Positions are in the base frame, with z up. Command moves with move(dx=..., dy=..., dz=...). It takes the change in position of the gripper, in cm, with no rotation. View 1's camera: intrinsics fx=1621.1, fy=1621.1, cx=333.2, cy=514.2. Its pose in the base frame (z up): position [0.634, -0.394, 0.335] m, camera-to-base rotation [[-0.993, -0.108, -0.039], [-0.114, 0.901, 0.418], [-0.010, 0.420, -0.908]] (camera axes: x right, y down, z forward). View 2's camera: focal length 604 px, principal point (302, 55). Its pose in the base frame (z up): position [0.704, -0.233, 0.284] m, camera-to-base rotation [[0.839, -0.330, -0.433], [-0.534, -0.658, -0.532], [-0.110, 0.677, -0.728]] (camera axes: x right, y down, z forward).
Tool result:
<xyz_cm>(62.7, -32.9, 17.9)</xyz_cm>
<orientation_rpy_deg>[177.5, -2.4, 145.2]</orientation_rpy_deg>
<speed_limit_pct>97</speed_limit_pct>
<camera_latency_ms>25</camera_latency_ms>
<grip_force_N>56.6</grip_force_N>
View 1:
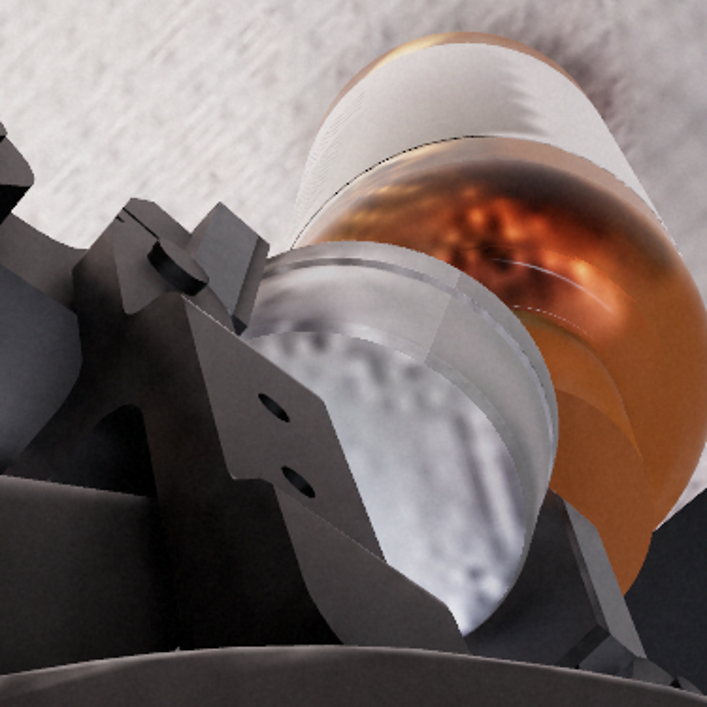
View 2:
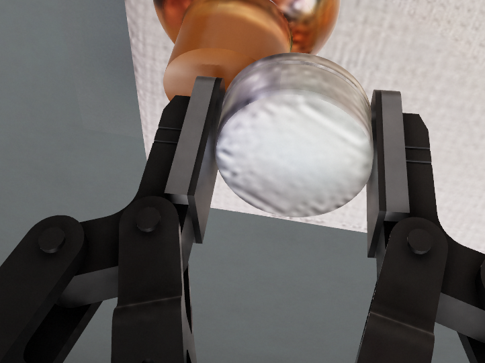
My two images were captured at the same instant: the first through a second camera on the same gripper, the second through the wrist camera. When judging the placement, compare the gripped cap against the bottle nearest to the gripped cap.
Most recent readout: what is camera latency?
25 ms
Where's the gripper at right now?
(62.7, -32.9, 17.9)
